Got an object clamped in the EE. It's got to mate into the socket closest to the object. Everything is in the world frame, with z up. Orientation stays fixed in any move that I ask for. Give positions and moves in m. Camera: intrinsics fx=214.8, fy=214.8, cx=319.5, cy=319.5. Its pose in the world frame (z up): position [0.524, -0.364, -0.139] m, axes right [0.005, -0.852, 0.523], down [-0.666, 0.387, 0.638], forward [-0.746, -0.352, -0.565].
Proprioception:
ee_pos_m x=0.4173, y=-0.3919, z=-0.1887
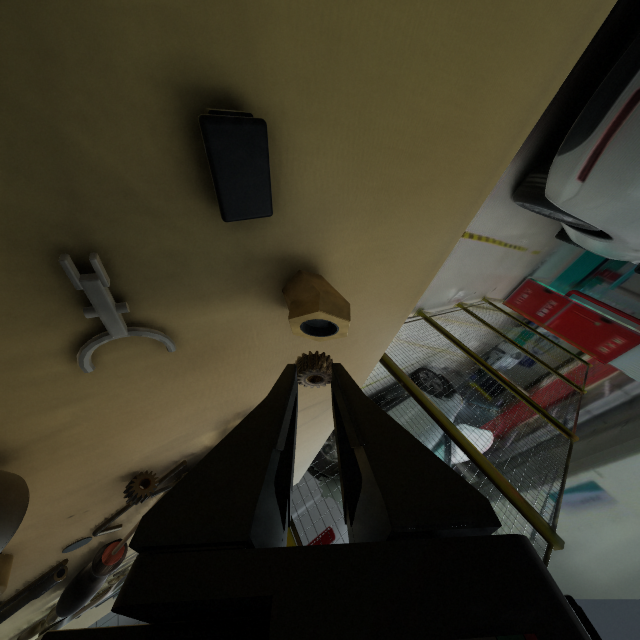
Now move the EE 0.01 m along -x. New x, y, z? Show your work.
Now at x=0.4173, y=-0.3919, z=-0.1887
Move by x=-0.0100, y=0.0000, z=0.0000
x: 0.4173 - 0.0100 = 0.4073
y: -0.3919 + 0.0000 = -0.3919
z: -0.1887 + 0.0000 = -0.1887
So: x=0.4073, y=-0.3919, z=-0.1887
